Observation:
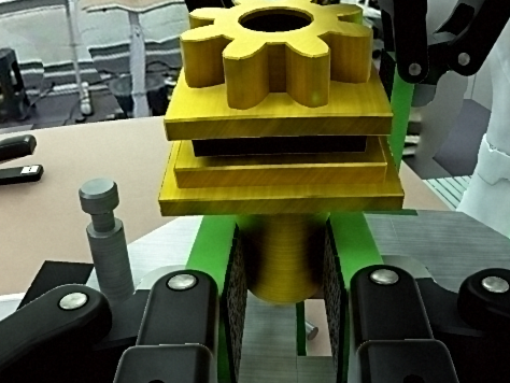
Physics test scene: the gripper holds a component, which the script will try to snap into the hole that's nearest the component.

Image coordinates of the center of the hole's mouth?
[359, 307]

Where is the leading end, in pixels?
[284, 271]

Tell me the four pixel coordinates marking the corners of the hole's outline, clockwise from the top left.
[294, 266], [407, 269], [433, 354], [296, 354]

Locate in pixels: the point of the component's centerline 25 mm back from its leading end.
[281, 201]

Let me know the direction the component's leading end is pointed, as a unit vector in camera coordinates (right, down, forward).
[0.04, 0.70, 0.71]

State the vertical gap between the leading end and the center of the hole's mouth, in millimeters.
13.3

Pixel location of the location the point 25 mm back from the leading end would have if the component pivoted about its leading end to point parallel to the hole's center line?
[289, 188]

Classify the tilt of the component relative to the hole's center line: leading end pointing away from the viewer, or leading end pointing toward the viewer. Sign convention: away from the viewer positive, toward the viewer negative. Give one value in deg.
12.1

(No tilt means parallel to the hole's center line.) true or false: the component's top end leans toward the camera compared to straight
true

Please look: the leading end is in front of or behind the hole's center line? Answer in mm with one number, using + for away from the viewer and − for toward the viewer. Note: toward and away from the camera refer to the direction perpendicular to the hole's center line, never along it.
-4.2

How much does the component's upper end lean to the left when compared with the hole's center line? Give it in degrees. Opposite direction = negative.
1.9

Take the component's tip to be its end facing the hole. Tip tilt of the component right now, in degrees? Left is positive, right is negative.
-1.9°
